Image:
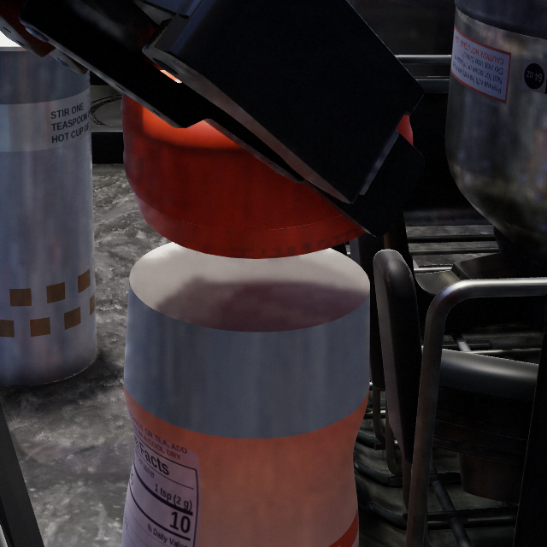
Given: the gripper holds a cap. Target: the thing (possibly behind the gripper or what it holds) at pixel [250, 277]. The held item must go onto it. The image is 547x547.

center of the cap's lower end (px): (271, 183)
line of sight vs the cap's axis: 60°
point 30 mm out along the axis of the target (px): (253, 174)
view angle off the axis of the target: 66°
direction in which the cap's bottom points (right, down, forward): [0.07, 0.82, 0.57]
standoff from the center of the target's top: 27.6 mm
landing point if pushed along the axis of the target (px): (267, 278)
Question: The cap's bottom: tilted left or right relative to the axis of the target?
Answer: right
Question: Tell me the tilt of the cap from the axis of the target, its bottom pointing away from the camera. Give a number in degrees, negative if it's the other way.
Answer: +11
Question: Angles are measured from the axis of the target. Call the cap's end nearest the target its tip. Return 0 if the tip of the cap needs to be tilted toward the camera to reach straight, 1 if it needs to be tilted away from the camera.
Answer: 0
